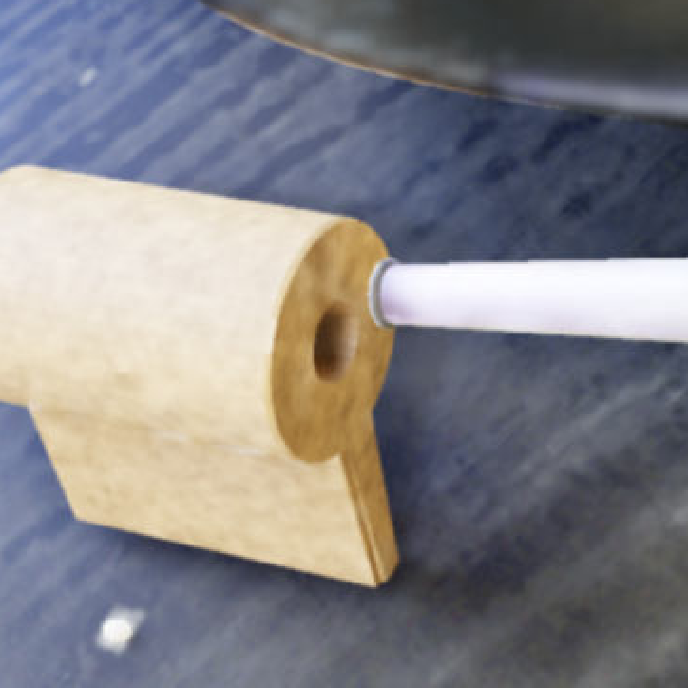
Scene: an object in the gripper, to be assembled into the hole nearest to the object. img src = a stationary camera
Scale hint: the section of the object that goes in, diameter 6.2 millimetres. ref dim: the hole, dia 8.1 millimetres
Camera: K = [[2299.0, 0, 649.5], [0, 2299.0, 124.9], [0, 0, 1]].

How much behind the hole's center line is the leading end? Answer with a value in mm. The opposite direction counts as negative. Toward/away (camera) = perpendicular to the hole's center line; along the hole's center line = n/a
-11.4

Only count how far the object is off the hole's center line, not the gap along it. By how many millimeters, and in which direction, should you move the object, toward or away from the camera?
11.4 mm away from the camera

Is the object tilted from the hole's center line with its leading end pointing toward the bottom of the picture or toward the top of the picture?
Down

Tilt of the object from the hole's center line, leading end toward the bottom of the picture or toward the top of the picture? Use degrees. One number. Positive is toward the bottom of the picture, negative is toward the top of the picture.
7

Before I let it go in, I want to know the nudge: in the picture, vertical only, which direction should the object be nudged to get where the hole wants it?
Down

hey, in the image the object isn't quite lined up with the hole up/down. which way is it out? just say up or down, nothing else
up

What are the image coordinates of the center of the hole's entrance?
[336, 341]

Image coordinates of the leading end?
[384, 293]

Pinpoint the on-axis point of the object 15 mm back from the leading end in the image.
[542, 297]

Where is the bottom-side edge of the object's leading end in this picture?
[381, 329]

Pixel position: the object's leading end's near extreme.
[366, 290]

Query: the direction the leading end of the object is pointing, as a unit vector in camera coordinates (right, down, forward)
[-0.93, 0.01, 0.37]

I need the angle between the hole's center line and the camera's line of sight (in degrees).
61

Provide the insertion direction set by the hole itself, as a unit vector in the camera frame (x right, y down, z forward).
[-0.92, -0.13, 0.37]

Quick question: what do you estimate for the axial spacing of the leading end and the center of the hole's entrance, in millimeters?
10.0

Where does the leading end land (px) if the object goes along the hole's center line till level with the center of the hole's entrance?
[284, 276]
